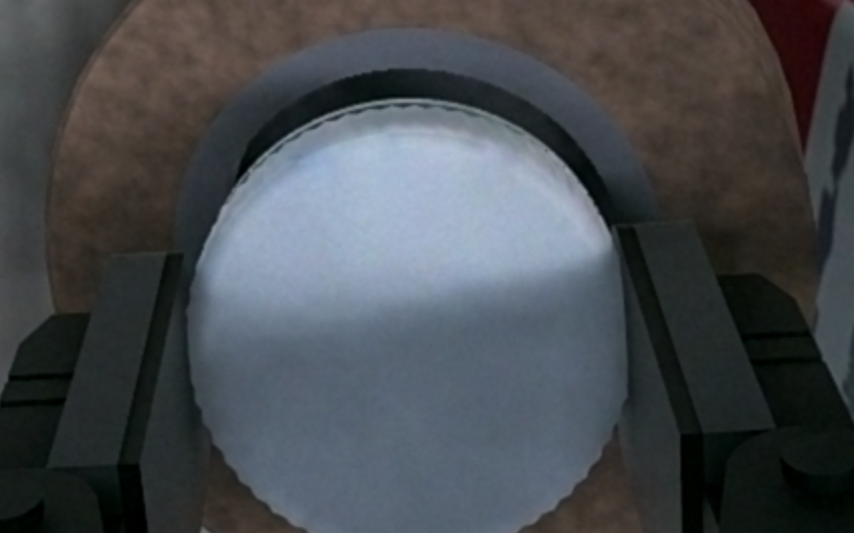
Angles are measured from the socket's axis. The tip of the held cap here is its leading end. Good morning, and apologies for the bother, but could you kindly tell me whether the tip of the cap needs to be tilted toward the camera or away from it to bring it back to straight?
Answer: Toward
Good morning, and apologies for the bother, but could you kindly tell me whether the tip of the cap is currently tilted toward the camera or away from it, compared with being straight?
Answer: Away
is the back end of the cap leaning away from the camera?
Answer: no
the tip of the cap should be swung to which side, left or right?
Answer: right
